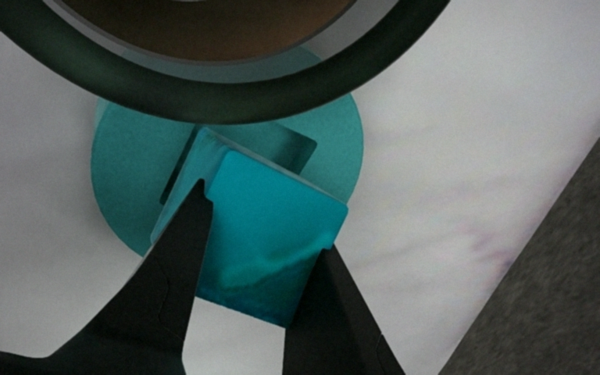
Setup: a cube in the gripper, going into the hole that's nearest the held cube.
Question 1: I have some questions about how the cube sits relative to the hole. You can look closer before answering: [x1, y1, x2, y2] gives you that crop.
[40, 0, 410, 370]
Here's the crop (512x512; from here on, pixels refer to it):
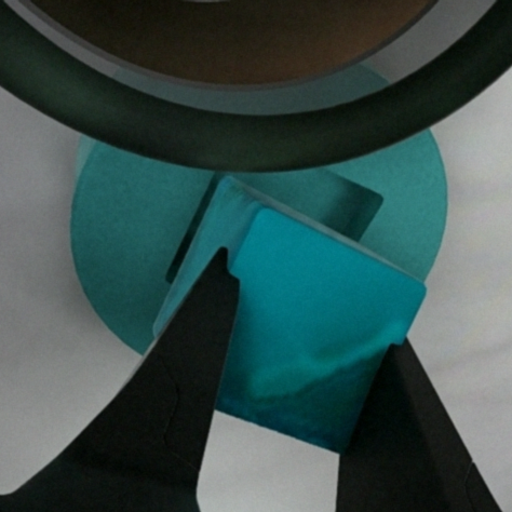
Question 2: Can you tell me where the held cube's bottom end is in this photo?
(259, 285)
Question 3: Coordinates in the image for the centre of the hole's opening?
(274, 237)
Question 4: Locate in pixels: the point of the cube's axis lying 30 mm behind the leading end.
(296, 316)
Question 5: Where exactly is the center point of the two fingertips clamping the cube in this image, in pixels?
(292, 297)
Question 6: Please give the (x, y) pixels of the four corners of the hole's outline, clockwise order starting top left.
(236, 128), (386, 197), (305, 326), (157, 279)
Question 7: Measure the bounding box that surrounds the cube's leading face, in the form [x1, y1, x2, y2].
[144, 172, 364, 388]
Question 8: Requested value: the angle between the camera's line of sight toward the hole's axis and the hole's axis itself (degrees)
31°
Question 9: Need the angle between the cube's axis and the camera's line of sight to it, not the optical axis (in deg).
18°
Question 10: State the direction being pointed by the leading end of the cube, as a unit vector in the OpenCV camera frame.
[-0.37, -0.17, 0.91]
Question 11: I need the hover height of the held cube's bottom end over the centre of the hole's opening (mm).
13.3 mm
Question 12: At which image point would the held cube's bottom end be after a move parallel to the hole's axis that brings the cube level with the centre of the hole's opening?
(250, 257)
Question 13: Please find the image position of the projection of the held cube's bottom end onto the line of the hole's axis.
(285, 264)
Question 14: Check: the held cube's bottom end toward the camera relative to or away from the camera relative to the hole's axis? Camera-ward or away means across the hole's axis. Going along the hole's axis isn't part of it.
away
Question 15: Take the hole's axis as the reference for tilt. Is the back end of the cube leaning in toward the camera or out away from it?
toward
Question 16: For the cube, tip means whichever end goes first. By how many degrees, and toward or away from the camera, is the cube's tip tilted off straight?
18 degrees, away from the camera.
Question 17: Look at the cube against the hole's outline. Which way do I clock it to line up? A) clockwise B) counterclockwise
B
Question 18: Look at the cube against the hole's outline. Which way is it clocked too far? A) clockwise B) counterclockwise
A
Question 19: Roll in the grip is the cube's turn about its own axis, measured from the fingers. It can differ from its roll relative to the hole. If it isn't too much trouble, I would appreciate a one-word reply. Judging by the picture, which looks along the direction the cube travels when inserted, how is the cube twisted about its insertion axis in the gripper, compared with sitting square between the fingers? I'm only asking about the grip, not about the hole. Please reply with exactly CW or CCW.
CW
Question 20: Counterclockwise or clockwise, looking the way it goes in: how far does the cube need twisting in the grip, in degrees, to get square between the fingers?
counterclockwise, 2 degrees
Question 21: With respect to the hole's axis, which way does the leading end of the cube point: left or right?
left
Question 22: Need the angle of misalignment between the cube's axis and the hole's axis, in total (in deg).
21°
